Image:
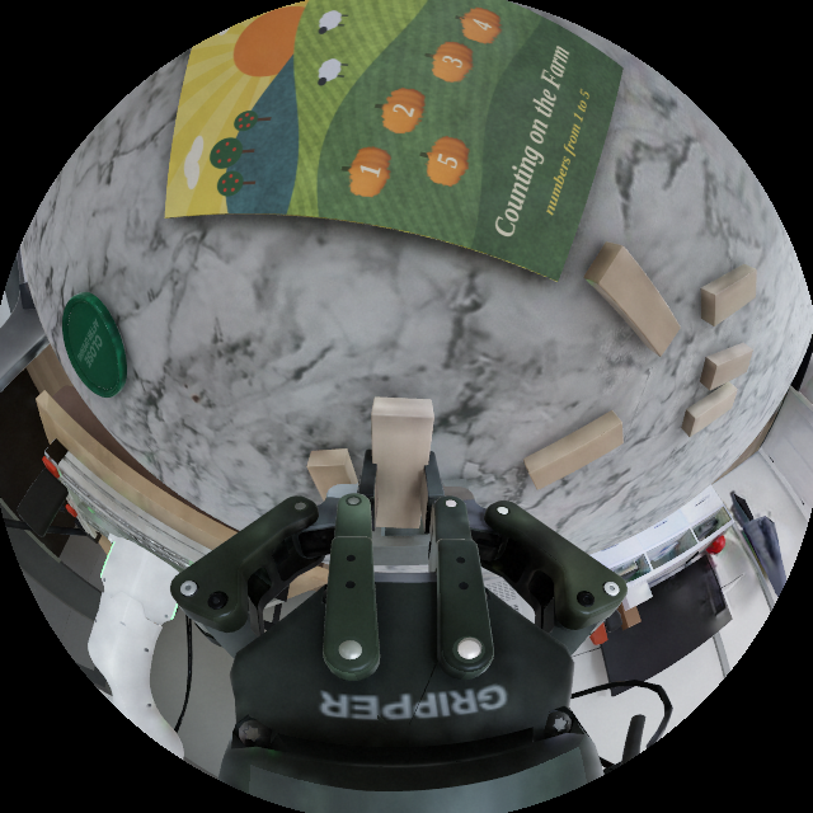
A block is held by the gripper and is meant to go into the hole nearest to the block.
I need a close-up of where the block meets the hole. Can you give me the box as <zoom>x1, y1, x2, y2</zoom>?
<zoom>260, 330, 500, 570</zoom>
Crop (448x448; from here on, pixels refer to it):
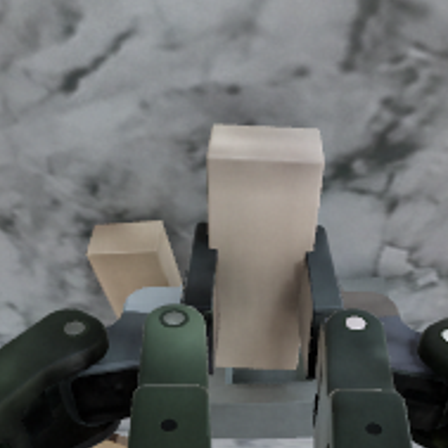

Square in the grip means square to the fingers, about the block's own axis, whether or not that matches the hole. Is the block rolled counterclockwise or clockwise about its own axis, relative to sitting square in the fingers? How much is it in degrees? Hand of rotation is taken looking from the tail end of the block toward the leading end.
clockwise, 2°

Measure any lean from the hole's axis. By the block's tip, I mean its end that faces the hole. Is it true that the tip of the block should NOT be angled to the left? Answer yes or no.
yes

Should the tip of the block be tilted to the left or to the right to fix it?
The tip should be tilted to the right.

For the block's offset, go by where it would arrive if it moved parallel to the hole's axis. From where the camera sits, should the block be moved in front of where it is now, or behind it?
behind

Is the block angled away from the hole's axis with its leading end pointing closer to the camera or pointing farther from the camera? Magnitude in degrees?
closer, 4°

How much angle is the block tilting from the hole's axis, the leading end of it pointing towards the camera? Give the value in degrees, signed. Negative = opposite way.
4

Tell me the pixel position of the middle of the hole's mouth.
(269, 359)

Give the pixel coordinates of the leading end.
(255, 351)

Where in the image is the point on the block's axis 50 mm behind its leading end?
(261, 228)

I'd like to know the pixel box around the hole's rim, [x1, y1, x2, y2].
[224, 335, 313, 384]

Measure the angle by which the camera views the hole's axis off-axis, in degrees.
31°

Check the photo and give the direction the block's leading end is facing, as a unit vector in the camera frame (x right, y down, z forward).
[-0.05, 0.86, 0.51]

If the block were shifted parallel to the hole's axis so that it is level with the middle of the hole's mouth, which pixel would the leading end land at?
(260, 375)
